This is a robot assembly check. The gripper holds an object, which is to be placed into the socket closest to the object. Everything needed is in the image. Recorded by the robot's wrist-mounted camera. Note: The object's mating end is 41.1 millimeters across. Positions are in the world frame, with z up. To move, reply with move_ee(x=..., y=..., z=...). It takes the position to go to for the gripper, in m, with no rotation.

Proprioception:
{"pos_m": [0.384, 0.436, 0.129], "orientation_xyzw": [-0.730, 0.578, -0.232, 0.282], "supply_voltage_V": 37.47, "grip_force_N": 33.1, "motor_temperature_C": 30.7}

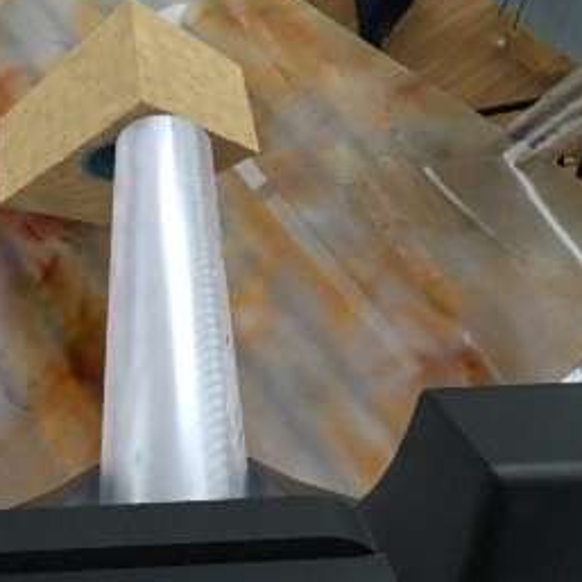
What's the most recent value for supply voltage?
37.47 V

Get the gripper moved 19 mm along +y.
move_ee(x=0.384, y=0.455, z=0.129)
